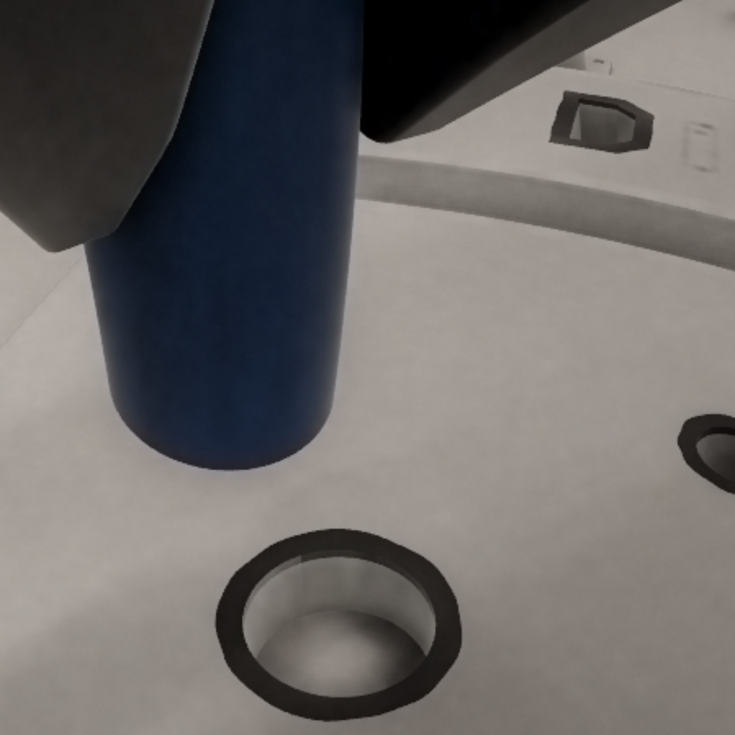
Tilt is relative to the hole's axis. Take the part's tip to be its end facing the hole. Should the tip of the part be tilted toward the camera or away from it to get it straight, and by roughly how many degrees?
Toward the camera, 18°
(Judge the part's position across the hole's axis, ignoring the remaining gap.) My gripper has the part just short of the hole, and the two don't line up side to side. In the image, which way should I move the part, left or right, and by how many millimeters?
Right, 6.8 mm
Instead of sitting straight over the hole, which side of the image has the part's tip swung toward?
Left
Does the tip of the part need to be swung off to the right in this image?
Yes.
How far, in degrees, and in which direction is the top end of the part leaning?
7° to the right
